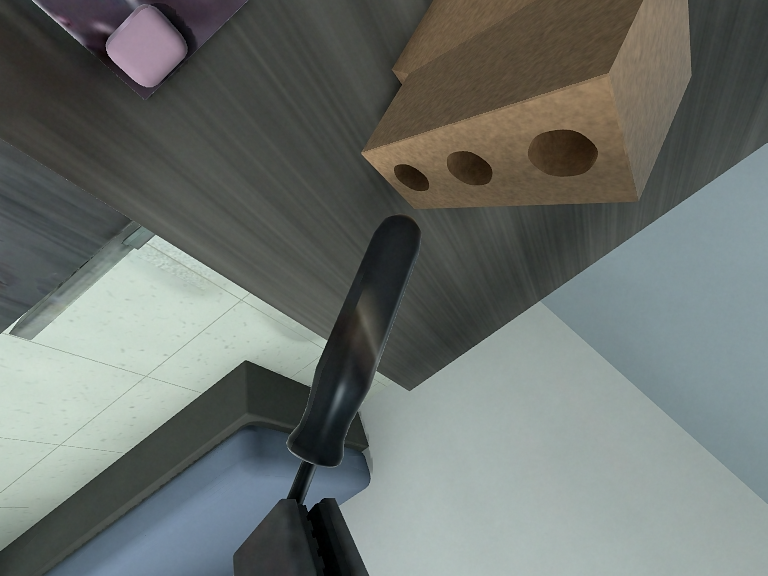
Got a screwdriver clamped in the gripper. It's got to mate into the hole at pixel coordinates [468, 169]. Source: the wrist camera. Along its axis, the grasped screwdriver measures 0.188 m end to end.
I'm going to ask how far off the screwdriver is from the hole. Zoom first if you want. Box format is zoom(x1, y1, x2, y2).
zoom(210, 70, 560, 420)
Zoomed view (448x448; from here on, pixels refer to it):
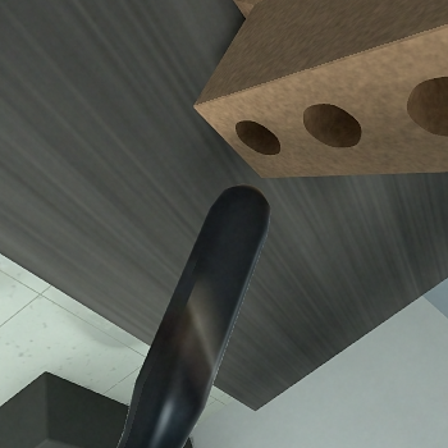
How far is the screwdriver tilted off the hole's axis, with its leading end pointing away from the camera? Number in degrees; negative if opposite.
9
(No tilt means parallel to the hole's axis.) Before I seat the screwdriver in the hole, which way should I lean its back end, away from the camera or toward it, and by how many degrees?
Away from the camera, by 9 degrees.
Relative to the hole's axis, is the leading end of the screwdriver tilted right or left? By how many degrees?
left, 7°
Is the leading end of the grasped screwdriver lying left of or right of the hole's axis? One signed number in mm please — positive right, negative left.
-12.7
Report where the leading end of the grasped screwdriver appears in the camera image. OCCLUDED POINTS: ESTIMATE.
[250, 191]
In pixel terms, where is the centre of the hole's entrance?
[331, 127]
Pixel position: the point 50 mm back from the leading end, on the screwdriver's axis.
[190, 343]
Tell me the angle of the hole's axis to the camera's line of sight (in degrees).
56°
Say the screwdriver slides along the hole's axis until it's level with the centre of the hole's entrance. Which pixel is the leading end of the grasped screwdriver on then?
[296, 108]
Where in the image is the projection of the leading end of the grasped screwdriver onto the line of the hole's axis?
[287, 210]
